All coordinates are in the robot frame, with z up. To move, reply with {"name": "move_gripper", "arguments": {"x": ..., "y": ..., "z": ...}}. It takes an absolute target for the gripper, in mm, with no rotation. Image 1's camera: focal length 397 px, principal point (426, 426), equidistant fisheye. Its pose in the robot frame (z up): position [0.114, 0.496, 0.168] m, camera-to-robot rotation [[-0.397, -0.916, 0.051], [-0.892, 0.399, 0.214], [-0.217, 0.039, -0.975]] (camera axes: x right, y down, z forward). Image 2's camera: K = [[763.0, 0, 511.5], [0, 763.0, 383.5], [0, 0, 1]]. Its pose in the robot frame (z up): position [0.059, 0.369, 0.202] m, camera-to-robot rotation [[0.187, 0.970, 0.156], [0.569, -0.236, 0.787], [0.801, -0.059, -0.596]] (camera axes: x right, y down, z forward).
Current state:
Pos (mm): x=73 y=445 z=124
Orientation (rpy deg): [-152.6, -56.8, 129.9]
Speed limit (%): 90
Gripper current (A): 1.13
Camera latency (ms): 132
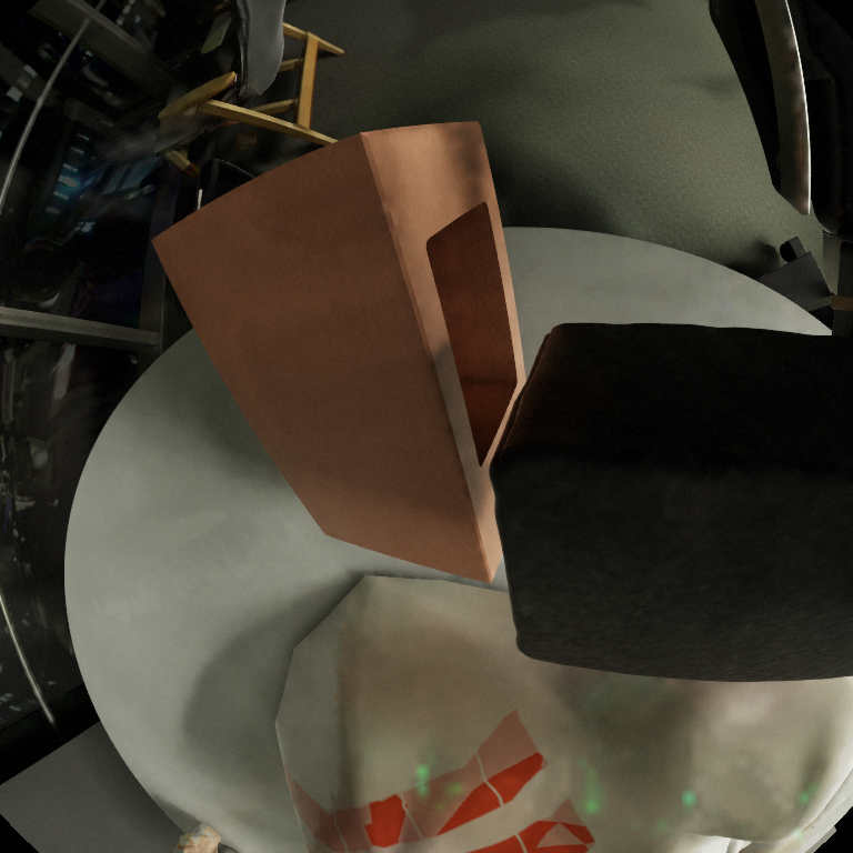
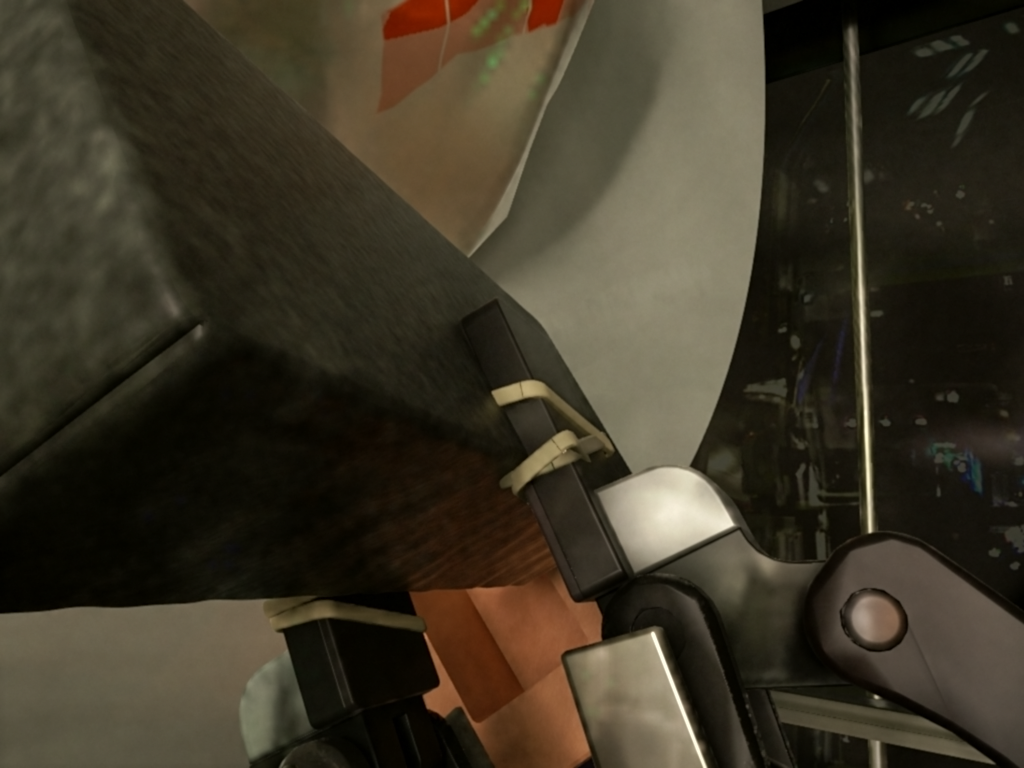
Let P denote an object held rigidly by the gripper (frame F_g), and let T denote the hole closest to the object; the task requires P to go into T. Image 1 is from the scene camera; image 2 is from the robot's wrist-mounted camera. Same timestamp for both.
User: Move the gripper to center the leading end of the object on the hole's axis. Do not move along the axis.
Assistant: {"name": "move_gripper", "arguments": {"x": 98, "y": 426, "z": 108}}
